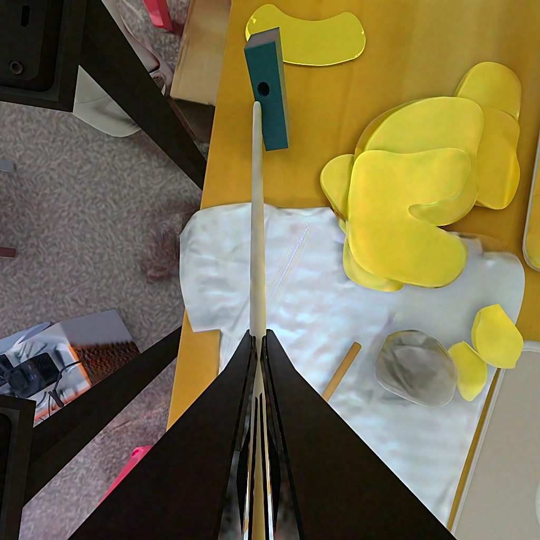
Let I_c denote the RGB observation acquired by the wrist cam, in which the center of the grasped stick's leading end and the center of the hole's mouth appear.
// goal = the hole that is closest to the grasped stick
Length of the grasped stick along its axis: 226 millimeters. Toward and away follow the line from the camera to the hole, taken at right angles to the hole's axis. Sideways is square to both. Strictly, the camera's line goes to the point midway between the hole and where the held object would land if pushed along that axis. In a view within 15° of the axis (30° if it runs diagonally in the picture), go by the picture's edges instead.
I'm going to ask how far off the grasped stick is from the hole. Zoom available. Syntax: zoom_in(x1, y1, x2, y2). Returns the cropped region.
zoom_in(190, 50, 290, 150)
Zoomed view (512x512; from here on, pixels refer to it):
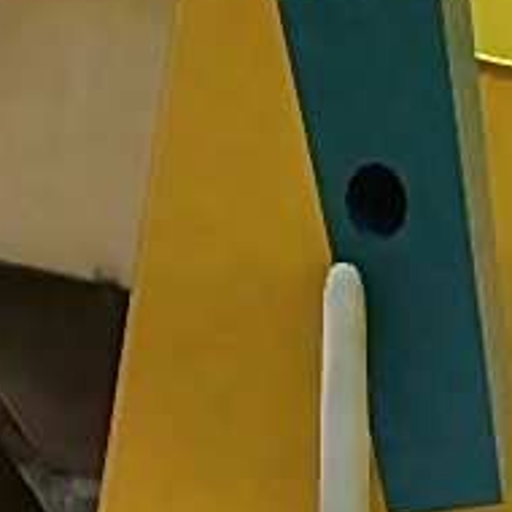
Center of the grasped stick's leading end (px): (344, 274)
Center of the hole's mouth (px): (376, 203)
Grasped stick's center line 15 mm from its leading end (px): (344, 368)
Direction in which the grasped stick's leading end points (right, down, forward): [-0.02, -0.96, 0.27]
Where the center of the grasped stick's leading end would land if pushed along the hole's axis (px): (351, 250)
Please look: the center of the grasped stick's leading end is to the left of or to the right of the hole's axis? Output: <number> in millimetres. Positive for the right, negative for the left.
-1.3
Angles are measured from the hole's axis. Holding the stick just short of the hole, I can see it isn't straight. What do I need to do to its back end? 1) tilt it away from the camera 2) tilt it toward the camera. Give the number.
2
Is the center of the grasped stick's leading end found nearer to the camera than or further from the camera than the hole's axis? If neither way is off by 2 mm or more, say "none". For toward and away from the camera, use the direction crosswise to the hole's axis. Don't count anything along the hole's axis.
Further
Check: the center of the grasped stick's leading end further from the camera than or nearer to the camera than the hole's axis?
Further
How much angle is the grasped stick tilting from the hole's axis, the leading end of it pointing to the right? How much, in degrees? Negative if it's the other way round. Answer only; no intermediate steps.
-11.5
